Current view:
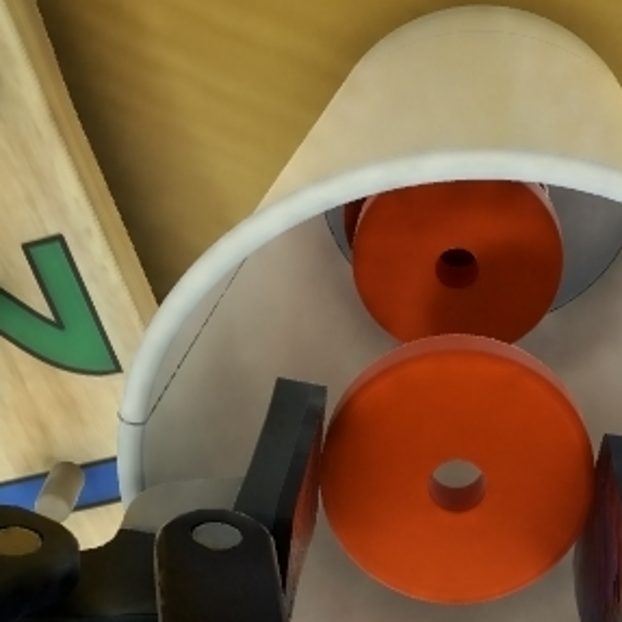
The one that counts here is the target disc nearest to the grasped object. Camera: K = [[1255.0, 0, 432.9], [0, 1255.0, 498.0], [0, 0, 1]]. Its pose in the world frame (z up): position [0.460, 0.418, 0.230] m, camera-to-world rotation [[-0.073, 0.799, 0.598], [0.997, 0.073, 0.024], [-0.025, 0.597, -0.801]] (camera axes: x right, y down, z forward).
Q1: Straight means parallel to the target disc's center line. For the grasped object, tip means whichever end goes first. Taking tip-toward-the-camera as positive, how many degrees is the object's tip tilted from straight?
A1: -12 degrees
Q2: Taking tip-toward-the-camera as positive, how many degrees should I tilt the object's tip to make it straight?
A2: 12 degrees
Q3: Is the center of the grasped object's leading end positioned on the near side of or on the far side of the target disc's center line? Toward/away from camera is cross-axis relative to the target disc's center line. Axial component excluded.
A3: Far side
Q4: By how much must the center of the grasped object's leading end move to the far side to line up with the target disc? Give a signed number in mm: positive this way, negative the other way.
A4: -2.1
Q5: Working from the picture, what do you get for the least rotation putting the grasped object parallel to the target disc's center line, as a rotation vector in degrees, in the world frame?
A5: [0, 12, 0]
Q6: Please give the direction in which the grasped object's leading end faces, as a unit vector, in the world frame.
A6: [0.21, -0.01, -0.98]
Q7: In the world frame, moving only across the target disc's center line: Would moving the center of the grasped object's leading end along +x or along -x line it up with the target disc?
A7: -x
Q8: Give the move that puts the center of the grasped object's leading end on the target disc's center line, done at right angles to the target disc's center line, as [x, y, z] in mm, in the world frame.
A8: [-2.1, -0.5, 0.0]
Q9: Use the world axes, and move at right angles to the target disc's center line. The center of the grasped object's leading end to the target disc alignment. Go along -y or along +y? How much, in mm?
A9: -y, 0.5 mm
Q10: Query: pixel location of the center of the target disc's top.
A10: [457, 270]
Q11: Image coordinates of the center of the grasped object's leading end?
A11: [456, 458]
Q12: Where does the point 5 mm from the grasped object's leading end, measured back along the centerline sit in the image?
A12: [456, 472]
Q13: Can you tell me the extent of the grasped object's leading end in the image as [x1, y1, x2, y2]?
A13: [325, 332, 588, 574]
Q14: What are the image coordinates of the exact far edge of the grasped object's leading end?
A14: [454, 575]
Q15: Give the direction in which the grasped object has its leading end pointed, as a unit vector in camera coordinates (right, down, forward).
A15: [0.00, -0.41, 0.91]
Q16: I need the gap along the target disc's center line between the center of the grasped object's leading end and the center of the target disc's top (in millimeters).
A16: 54.8 mm
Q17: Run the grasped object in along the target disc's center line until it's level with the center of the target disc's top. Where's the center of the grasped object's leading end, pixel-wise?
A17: [459, 281]
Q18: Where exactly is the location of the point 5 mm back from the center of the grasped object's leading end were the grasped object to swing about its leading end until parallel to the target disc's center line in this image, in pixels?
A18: [455, 479]
